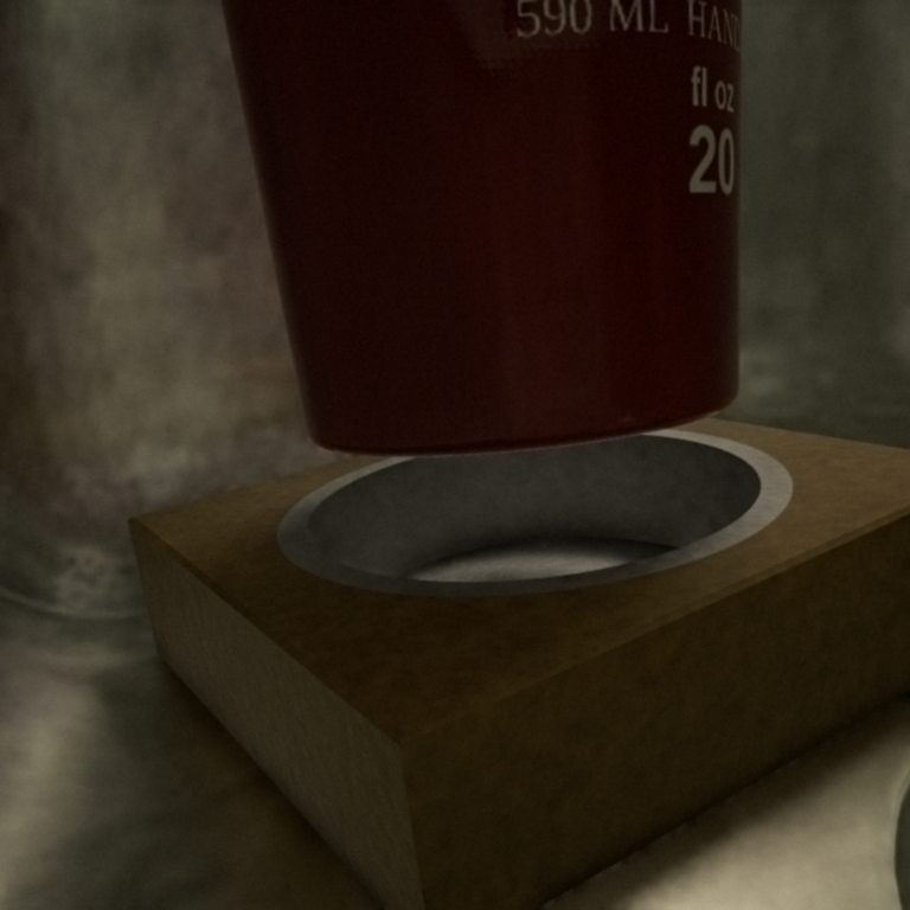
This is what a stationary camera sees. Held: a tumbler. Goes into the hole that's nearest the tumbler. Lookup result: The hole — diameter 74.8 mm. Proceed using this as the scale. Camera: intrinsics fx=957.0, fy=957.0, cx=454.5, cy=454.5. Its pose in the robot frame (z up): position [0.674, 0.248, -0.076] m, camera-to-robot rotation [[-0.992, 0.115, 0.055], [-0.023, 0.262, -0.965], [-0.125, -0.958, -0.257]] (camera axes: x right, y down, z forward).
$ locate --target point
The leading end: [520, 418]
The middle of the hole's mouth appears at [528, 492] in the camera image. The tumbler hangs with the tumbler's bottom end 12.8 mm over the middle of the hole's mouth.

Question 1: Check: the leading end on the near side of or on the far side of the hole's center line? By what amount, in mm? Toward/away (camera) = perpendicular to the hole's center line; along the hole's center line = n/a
Near side, 0.2 mm

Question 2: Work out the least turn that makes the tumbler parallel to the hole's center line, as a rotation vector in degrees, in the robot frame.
[-6, 1, 0]

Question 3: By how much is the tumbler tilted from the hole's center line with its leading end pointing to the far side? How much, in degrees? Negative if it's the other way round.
-6

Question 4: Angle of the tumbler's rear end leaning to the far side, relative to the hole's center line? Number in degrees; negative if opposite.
6

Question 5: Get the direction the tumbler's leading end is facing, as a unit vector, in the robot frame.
[0.02, 0.10, -1.00]

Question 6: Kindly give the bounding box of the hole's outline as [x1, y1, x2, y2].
[308, 432, 760, 581]

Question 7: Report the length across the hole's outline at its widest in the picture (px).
456 px

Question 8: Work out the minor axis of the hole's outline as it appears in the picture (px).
141 px

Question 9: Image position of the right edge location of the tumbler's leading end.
[732, 397]

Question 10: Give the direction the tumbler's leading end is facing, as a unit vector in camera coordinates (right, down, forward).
[0.11, 0.98, 0.16]

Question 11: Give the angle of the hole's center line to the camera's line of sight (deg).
72°

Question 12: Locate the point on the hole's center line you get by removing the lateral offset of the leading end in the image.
[519, 418]

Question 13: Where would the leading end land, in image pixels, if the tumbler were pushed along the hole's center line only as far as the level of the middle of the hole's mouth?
[528, 492]
